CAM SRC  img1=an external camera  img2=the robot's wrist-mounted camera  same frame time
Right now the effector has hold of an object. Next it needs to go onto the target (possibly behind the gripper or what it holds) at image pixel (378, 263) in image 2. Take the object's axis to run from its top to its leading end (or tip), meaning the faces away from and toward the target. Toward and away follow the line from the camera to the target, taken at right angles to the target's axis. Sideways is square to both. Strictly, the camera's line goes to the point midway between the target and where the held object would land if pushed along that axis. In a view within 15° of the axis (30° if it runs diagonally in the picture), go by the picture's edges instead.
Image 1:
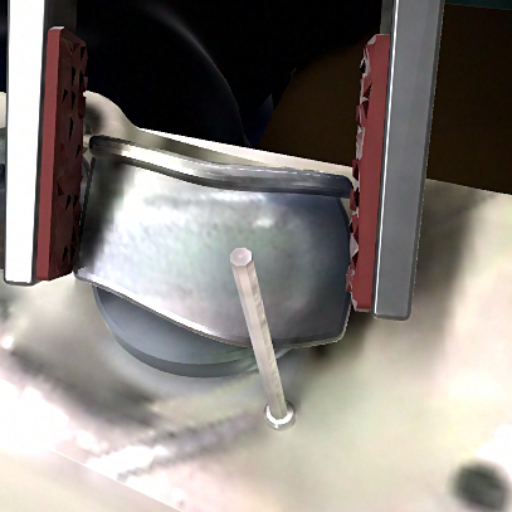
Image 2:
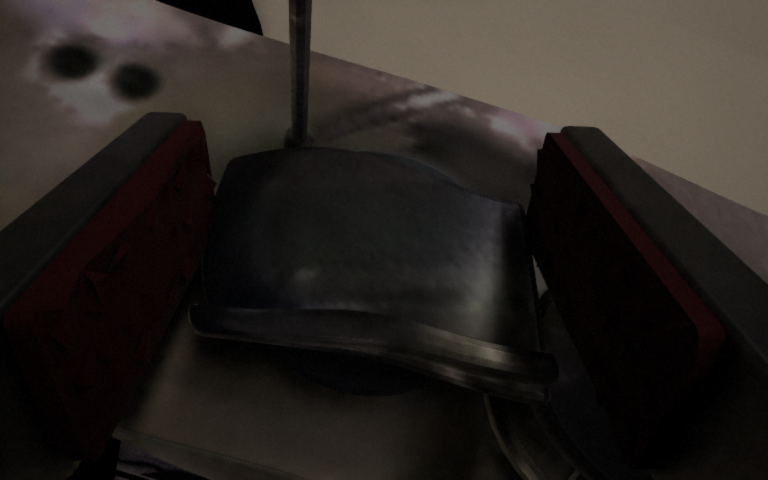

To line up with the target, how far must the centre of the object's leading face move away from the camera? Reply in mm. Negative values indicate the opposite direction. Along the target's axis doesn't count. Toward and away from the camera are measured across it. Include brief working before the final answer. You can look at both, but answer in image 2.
Image 2: leading end at (377, 256), target at (378, 263)
Image 1: leading end at (204, 245), target at (204, 261)
Let g be the gap along the axis, d the offset away from image 2's camera, and s the offset to the right in image 2
s ≈ -0.6 mm
In image 2 it looks 0.8 mm out along the axis: 0.27 g + 0.96 d + 0.01 s = 0.8
In image 1 it looks 2.7 mm out along the axis: 0.57 g - 0.57 d + 0.59 s = 2.7
Solving: g = 4.8 mm, d = -0.5 mm
Final answer: +0.5

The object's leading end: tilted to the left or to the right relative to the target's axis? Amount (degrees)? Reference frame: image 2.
10° right

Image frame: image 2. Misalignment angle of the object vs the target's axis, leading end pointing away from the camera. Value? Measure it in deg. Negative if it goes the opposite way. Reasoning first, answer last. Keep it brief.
Leading end at (377, 256)
10 mm back along its center line: (379, 225)
If it were straight, that would be at (387, 237)
The difference has a component of 6.7 px further from the camera
At about 7.48 px/mm, that's 6.7 / 7.48 = 0.9 mm
Its top leans asin(0.9 / 10) = 5° that way, so its leading end points nearer to the camera
Final answer: -5

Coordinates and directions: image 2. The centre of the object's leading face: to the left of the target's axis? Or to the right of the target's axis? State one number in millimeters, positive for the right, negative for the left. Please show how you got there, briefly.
Leading end at (377, 256), target at (378, 263)
Gap along the axis ≈ 4.8 mm
Pushed straight on, it lands at (373, 264)
Its miss has a component of 3.6 px to the left
Scale that way ≈ 6.49 px/mm
Offset = 3.6 / 6.49 = 0.6 mm
Final answer: -0.6
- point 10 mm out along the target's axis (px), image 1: (195, 228)
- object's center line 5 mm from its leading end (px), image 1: (203, 232)
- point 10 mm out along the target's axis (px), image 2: (387, 246)
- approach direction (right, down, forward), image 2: [-0.14, 0.28, 0.95]
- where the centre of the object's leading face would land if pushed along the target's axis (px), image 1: (208, 260)

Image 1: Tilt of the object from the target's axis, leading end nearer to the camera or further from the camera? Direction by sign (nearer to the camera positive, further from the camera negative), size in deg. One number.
-11

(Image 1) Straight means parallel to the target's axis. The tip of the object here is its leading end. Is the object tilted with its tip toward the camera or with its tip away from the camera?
It's tilted 11° with its tip away from the camera.
